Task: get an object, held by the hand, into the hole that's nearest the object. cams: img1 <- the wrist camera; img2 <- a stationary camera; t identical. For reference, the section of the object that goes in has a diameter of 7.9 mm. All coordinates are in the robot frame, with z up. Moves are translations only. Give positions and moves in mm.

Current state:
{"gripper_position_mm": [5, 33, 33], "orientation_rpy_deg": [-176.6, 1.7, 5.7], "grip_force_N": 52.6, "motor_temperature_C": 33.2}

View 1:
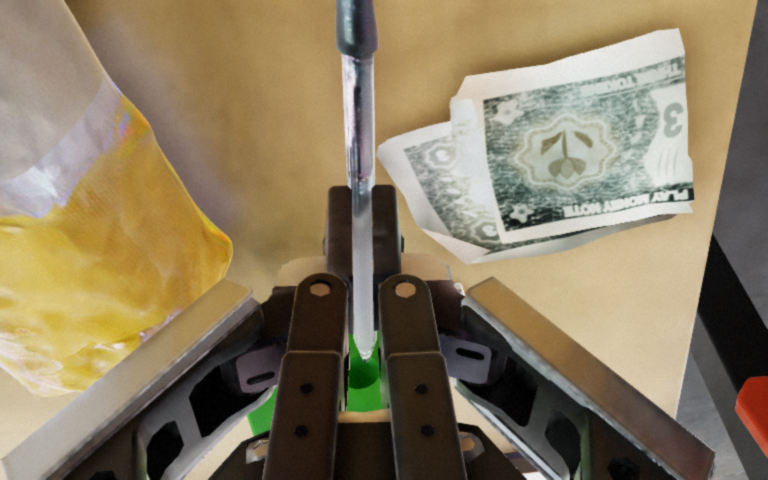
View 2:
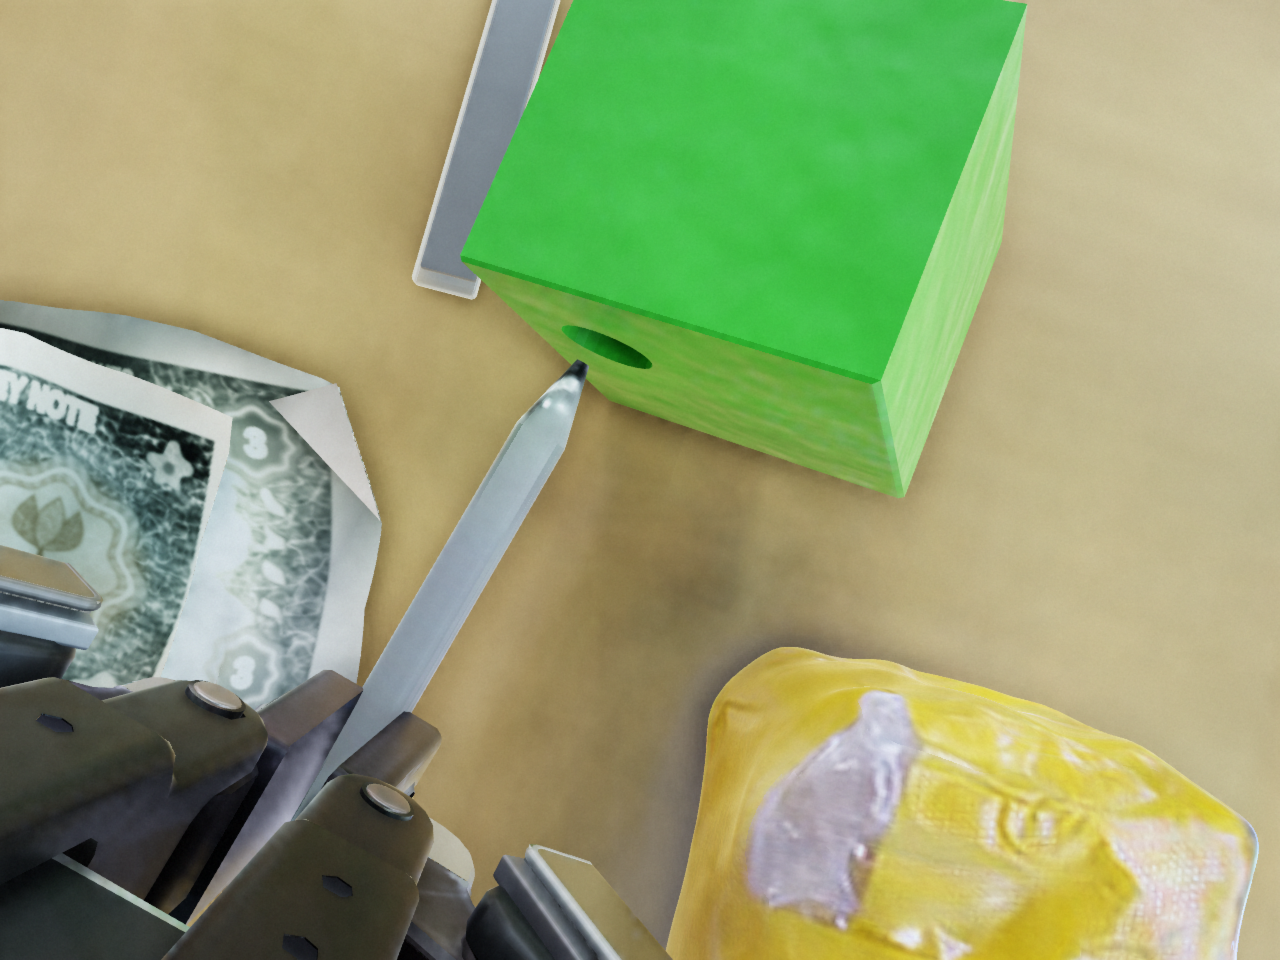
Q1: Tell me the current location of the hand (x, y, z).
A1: [5, 33, 33]
